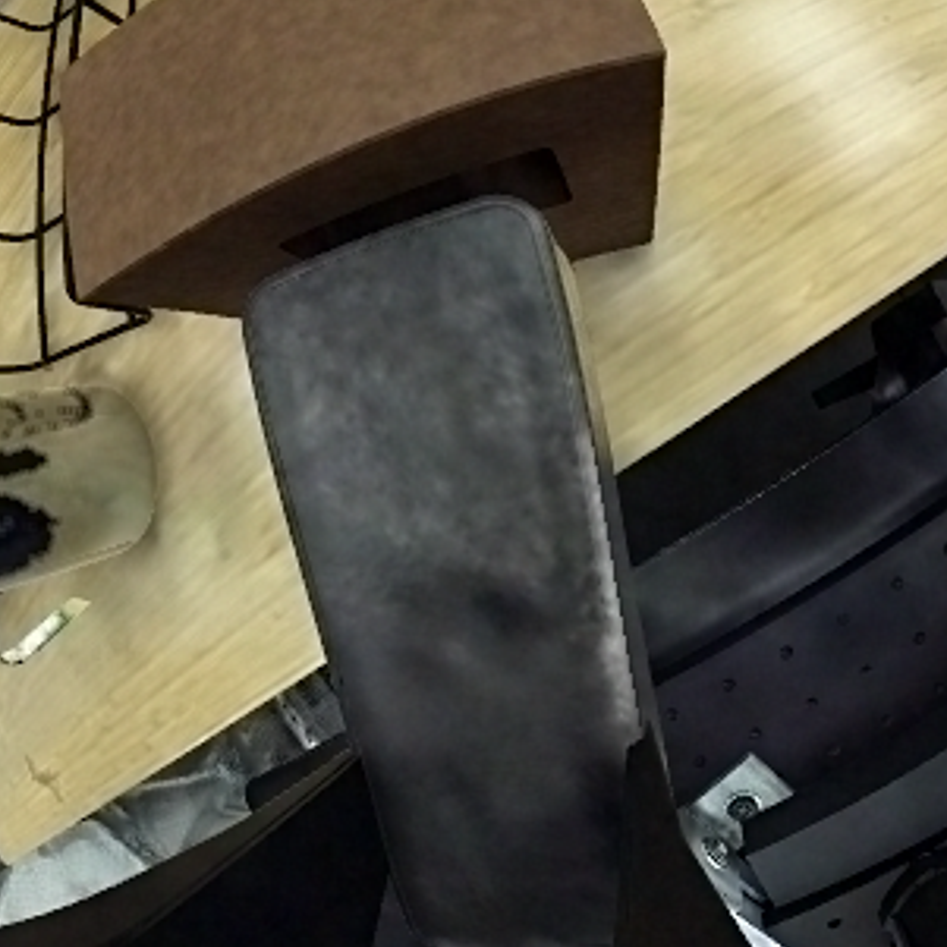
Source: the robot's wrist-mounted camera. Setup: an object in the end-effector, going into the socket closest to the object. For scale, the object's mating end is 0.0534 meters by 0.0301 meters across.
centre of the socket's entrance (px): (427, 217)
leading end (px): (399, 253)
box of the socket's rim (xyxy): [283, 149, 572, 276]
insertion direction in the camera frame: [-0.24, -0.95, -0.18]
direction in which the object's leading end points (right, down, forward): [-0.22, -0.97, -0.13]
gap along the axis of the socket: 0.0108 m
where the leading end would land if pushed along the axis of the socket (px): (385, 199)
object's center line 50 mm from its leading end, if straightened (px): (471, 535)
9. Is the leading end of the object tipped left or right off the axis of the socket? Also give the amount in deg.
right, 1°
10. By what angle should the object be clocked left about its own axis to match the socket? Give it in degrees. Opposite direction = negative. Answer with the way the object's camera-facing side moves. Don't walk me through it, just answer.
0
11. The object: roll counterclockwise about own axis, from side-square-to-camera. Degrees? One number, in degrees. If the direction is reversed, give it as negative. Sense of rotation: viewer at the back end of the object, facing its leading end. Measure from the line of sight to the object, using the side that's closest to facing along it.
18
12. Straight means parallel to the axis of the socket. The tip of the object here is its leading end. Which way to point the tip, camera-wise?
Toward the camera.
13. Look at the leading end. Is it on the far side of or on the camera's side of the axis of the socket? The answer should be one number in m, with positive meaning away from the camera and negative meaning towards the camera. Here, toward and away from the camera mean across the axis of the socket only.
-0.0139
